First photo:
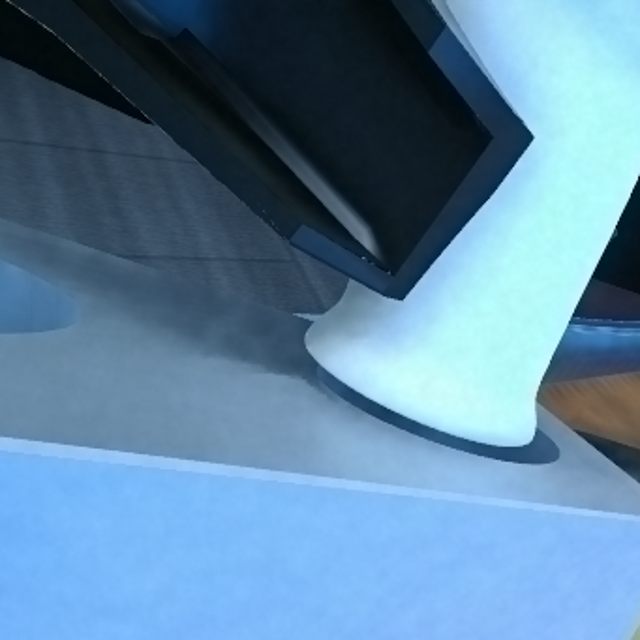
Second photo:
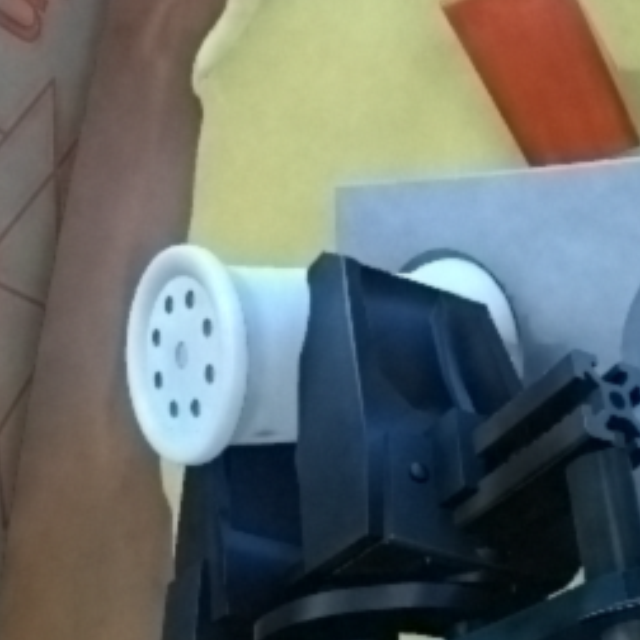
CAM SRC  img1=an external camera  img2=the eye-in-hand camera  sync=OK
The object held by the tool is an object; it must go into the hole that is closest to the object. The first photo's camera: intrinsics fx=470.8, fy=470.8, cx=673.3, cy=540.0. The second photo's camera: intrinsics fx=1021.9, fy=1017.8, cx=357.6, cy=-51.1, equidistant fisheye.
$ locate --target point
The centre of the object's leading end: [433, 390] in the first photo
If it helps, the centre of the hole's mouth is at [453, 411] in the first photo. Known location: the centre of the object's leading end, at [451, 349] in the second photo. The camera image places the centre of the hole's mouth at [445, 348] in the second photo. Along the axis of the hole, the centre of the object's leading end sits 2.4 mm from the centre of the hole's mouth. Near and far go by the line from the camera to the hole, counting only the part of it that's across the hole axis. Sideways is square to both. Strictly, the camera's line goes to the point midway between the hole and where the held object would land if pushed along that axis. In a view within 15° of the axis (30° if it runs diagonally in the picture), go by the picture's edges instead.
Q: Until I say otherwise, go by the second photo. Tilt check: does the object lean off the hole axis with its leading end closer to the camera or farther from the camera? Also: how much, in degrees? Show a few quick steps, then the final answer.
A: Leading end at [451, 349]
30 mm back along its center line: [295, 355]
If it were straight, that would be at [301, 372]
The difference has a component of 4.0 px farther from the camera
At about 4.16 px/mm, that's 4.0 / 4.16 = 1.0 mm
Its tail end leans asin(1.0 / 30) = 2° that way, so its leading end points closer to the camera
Answer: closer, 2°
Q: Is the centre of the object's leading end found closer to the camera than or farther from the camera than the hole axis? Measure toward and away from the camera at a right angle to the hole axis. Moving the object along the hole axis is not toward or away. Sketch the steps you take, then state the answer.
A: The second photo: leading end at [451, 349], hole at [445, 348]
The first photo: leading end at [433, 390], hole at [453, 411]
Let g be the gap along the axis, d the offset away from the second photo's camera, and s the offset downward in the second photo
s ≈ 0.4 mm
In the second photo it looks -0.9 mm out along the axis: 0.72 g + 0.7 d = -0.9
In the first photo it looks -3.3 mm across the axis (right is positive): 0.82 d - 0.57 s = -3.3
Solving: g = 2.4 mm, d = -3.7 mm
Answer: closer
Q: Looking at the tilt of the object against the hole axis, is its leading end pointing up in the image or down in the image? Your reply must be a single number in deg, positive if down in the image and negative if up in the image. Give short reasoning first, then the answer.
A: Leading end at [451, 349]
30 mm back along its center line: [295, 355]
If it were straight, that would be at [301, 372]
The difference has a component of 18.4 px up in the image
At about 6.87 px/mm, that's 18.4 / 6.87 = 2.7 mm
Its tail end leans asin(2.7 / 30) = 5° that way, so its leading end points down in the image
Answer: +5
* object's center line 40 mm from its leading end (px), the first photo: [554, 81]
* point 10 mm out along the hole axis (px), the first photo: [473, 347]
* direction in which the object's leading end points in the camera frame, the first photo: [-0.52, 0.79, 0.32]
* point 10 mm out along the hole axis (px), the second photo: [400, 355]
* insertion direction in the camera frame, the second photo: [0.76, 0.14, 0.63]
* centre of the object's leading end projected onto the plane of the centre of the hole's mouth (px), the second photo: [461, 347]
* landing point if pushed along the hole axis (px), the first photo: [428, 405]
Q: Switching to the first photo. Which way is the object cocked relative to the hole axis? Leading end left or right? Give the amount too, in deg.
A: left, 4°
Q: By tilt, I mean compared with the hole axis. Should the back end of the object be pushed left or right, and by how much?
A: Left, 4°
